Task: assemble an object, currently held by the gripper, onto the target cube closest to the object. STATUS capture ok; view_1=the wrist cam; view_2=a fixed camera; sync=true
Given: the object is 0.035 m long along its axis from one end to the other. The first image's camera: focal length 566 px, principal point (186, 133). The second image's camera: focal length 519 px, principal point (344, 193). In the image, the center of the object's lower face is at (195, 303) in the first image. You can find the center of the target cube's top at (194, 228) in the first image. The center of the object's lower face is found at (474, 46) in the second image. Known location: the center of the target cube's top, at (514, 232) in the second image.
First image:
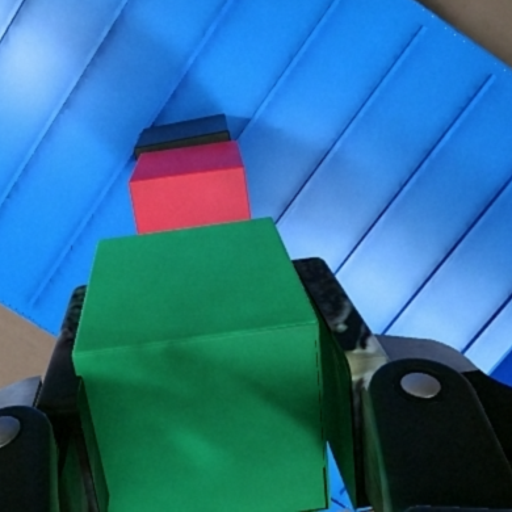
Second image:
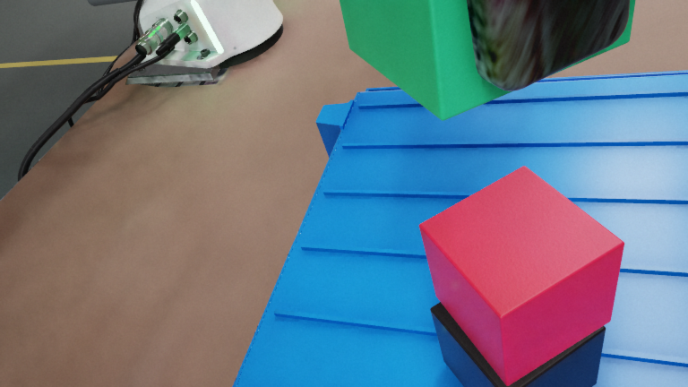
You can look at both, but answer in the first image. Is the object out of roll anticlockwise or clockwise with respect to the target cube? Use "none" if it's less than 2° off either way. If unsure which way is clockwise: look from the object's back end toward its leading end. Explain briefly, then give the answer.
Across its leading end, its midline runs from (111, 314) to (278, 291)
Matched to the target cube, that would run from (111, 316) to (278, 290)
So it's rolled about 1° clockwise
Final answer: none
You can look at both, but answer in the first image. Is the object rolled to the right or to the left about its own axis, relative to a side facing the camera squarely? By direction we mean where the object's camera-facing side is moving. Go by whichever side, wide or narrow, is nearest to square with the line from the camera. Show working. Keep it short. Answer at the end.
Across its leading end, its midline runs from (111, 314) to (278, 291)
Square to the camera, that would run from (111, 312) to (279, 294)
So it's rolled about 2° to the left
Final answer: Left
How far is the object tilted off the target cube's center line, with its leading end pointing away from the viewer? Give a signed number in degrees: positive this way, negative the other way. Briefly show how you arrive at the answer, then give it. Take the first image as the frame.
If it were straight, the object would be seen about 29° from end-on
It's seen about 33° from end-on
Its back end leans 33 - 29 = 4° away from the viewer, so its leading end points toward the viewer
Final answer: -4
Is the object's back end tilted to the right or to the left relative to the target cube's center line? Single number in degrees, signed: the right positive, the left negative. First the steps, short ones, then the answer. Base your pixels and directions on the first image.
Leading end at (195, 303)
30 mm back along its center line: (206, 411)
If it were straight, that would be at (192, 399)
The difference has a component of 14.2 px to the right
At about 6.36 px/mm, that's 14.2 / 6.36 = 2.2 mm
Its back end leans asin(2.2 / 30) = 4° that way, so its leading end points to the left
Final answer: 4
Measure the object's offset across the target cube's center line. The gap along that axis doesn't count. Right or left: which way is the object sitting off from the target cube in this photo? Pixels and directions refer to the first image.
right
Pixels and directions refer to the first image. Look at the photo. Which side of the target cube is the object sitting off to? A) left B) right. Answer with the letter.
B
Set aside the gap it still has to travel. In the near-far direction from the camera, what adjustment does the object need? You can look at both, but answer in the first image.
Move it farther from the camera.
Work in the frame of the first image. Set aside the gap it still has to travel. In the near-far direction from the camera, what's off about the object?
It's too near the camera.
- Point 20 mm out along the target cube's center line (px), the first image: (193, 256)
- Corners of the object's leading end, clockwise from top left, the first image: (97, 238), (271, 215), (285, 362), (124, 384)
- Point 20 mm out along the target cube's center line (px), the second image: (511, 175)
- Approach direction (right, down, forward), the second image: [0.25, 0.69, 0.68]
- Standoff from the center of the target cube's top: 54.7 mm
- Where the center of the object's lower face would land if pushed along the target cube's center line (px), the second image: (492, 237)
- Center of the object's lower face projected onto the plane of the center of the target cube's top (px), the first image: (197, 212)
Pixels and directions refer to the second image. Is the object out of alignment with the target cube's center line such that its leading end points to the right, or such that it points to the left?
Left
